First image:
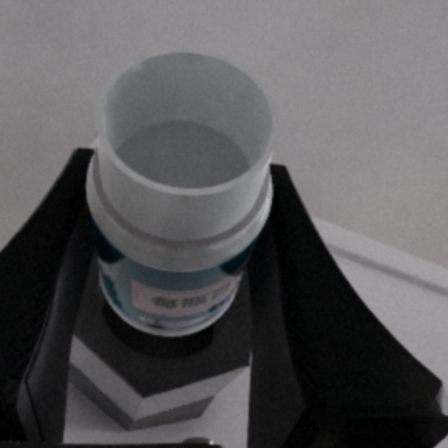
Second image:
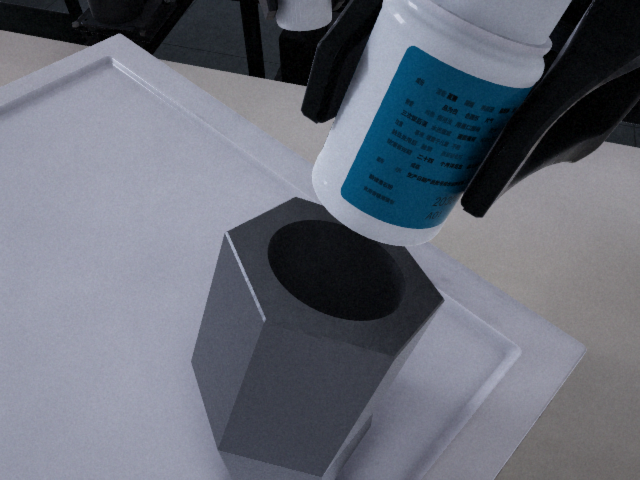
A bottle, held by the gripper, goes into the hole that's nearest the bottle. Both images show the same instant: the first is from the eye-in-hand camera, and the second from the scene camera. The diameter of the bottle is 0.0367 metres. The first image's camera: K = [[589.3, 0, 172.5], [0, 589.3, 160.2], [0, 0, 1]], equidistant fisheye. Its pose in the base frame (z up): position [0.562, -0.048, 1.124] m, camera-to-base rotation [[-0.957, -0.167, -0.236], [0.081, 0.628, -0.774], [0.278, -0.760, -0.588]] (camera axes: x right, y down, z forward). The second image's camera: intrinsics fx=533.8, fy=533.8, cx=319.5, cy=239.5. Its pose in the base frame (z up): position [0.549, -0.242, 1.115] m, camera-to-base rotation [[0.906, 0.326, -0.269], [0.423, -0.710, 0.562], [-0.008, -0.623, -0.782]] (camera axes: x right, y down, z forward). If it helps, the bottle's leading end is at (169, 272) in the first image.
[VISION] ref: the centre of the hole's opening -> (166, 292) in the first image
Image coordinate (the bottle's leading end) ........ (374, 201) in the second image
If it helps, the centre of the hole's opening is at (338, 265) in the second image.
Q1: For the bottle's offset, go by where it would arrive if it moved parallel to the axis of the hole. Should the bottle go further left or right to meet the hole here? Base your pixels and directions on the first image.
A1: right

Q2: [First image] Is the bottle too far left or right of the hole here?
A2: left

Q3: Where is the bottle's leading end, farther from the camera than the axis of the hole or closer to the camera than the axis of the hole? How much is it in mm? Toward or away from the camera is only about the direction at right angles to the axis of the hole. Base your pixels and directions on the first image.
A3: Closer, 2.6 mm

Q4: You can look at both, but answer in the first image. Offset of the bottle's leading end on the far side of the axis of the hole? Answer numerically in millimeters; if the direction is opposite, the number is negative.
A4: -2.6

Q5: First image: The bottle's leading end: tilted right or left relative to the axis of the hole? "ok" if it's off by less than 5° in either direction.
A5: ok

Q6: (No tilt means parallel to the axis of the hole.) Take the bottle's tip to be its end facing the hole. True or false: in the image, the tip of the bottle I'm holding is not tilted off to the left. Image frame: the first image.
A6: True

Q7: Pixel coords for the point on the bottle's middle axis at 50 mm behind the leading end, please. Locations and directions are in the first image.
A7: (181, 173)

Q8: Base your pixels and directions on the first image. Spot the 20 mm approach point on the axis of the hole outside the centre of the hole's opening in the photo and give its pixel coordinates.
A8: (174, 268)

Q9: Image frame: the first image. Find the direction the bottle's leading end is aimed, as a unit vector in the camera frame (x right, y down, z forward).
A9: [-0.05, 0.54, 0.84]

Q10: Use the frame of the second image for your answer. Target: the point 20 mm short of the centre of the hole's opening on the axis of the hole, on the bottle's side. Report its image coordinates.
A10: (362, 210)

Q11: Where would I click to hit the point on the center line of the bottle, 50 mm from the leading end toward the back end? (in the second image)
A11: (472, 17)

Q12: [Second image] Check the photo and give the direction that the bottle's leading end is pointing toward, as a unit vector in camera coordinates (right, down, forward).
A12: [-0.34, 0.72, 0.61]

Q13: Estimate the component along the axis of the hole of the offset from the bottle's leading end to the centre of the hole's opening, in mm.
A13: 22.9 mm

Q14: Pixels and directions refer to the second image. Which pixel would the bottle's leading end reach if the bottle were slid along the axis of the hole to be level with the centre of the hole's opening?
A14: (345, 264)

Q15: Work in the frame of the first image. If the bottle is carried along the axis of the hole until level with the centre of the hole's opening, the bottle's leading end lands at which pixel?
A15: (161, 298)

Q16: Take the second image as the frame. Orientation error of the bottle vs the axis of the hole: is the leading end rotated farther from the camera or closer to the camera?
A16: Farther

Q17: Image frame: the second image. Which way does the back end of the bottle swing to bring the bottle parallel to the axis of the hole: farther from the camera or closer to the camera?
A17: Farther
